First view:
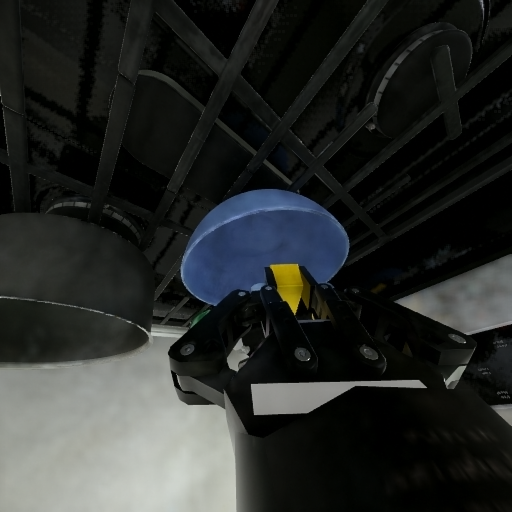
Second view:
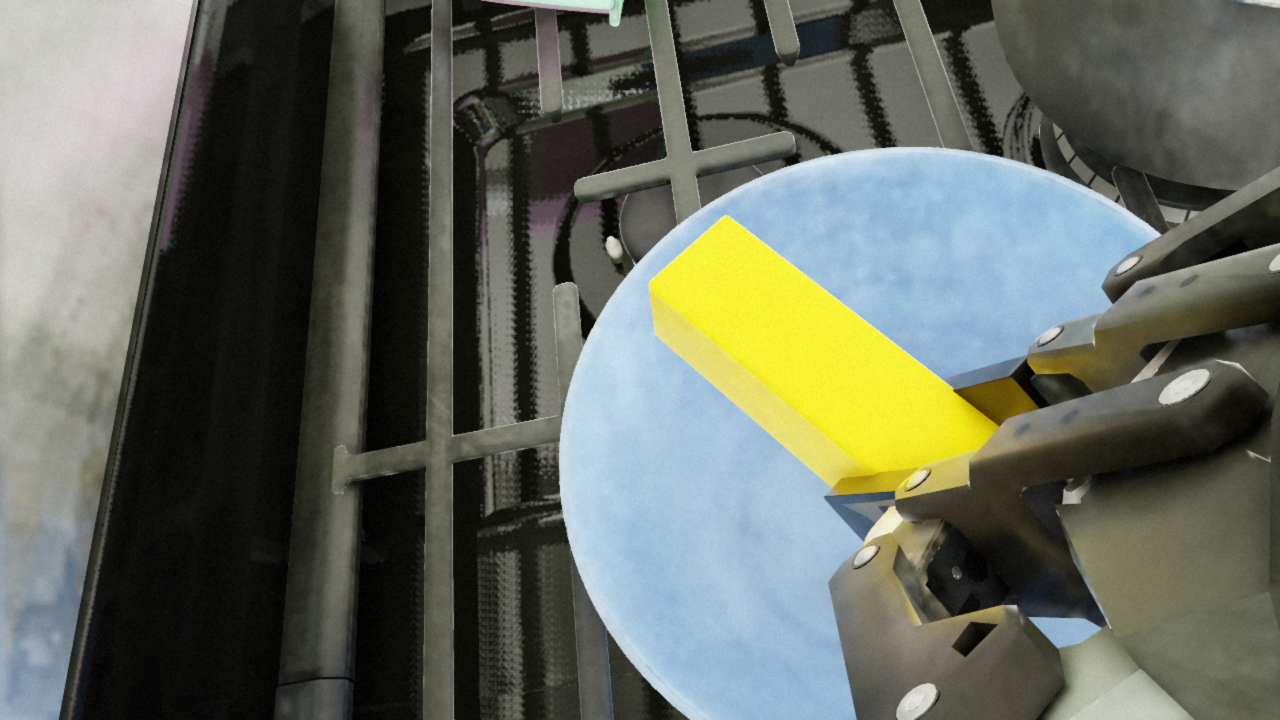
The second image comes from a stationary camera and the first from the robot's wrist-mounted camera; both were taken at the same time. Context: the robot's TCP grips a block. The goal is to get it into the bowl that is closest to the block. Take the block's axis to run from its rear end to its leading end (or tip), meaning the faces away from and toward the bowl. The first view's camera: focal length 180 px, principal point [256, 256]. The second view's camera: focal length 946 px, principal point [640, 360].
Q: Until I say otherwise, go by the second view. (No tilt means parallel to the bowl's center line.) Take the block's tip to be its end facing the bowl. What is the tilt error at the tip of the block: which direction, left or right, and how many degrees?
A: Left, 8°

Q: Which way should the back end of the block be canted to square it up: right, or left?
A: It should be canted left.

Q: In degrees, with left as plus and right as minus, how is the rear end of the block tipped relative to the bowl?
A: -8°

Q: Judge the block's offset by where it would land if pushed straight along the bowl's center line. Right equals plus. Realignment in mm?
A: 17.5 mm

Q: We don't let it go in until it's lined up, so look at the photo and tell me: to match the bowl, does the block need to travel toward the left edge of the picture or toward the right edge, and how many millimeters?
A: Toward the right edge, 17.5 mm

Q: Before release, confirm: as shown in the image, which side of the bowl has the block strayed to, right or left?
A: Left
